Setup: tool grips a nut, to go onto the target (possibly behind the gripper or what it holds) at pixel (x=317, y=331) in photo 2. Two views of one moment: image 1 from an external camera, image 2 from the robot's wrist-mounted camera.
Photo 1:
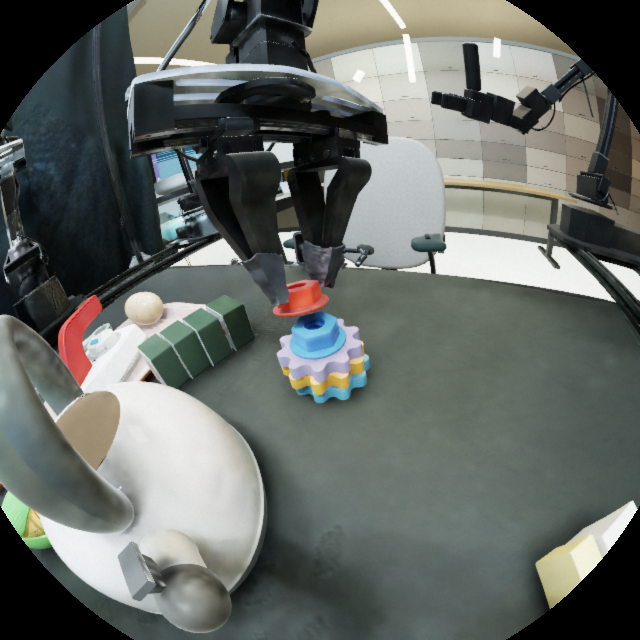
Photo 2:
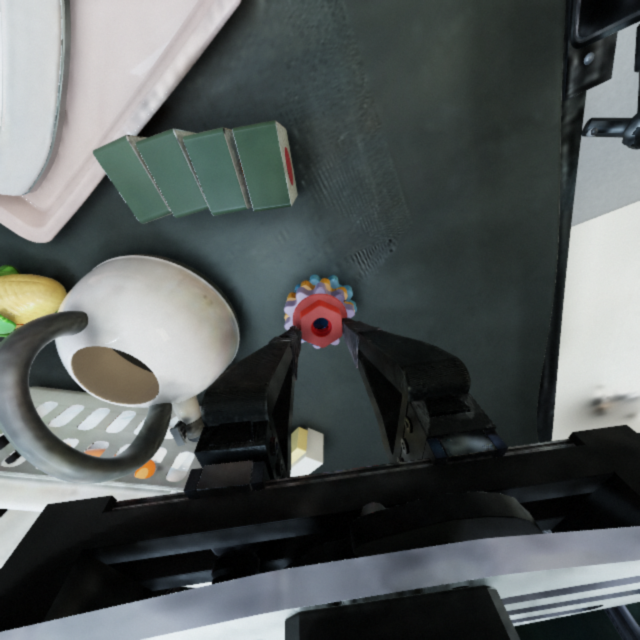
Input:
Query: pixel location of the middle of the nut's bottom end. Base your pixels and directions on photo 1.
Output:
[301, 306]

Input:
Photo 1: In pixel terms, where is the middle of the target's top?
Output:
[314, 323]

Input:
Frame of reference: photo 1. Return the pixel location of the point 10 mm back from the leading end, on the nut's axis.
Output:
[297, 290]

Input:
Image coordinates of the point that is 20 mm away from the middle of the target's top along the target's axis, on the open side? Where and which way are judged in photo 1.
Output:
[307, 292]

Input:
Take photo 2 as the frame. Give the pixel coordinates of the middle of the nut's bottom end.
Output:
[320, 319]

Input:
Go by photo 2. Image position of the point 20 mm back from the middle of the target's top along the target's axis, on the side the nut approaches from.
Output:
[316, 350]

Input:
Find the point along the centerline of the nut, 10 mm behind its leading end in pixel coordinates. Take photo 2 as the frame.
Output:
[321, 325]

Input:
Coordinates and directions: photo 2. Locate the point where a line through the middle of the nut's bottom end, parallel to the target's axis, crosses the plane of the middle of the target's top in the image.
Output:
[320, 314]

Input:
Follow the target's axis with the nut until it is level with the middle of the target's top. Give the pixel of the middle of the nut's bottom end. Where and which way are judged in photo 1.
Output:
[302, 314]

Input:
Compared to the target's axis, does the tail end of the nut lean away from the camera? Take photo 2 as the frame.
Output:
no

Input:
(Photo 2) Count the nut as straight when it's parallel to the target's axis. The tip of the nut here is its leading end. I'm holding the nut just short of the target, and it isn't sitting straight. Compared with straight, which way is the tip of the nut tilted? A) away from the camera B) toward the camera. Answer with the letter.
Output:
A

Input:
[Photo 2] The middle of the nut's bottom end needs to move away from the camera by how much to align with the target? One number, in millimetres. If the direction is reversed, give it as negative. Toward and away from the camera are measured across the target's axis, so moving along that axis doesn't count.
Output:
13.8

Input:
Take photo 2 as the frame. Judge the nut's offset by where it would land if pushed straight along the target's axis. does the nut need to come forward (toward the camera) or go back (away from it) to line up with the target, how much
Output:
back, 13.8 mm

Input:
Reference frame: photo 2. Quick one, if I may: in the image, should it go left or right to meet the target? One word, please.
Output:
left

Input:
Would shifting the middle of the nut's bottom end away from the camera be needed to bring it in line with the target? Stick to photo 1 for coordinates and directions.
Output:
no

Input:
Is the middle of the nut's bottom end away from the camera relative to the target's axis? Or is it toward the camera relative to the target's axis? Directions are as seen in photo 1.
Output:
away

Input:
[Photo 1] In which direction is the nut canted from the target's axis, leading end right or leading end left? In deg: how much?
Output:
right, 1°
